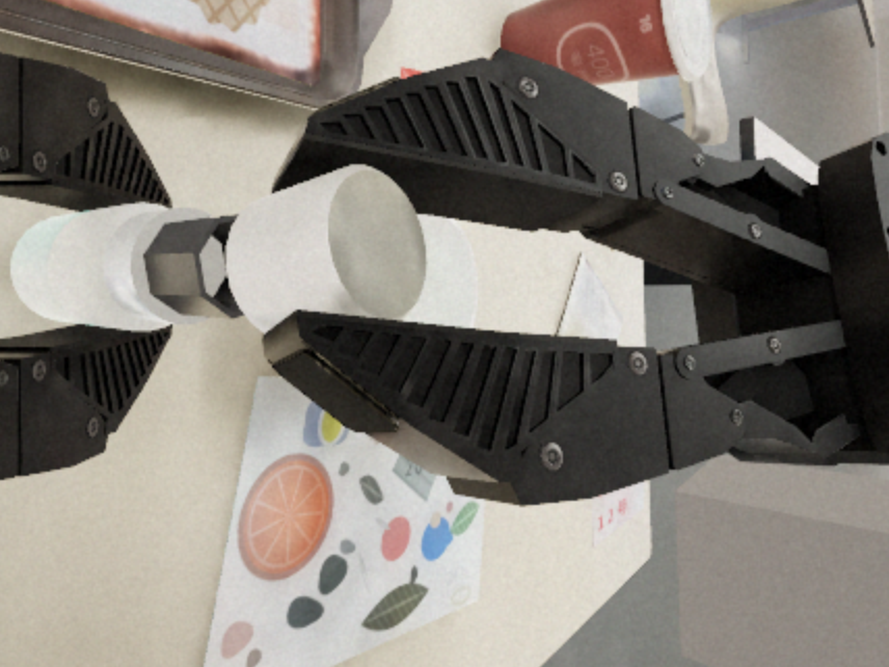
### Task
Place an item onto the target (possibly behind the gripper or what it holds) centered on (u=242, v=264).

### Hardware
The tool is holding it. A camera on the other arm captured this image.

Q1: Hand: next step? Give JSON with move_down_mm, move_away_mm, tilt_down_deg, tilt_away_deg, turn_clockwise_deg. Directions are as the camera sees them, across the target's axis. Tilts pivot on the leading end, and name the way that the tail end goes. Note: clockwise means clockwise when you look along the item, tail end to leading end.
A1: {"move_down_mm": -0.7, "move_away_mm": 2.8, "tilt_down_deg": 9, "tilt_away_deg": -3, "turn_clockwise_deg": 0}
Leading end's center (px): [287, 267]
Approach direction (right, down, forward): [-0.75, 0.02, 0.66]
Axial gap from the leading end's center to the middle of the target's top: 20.2 mm
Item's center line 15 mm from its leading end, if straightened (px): [337, 266]
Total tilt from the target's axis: 10°
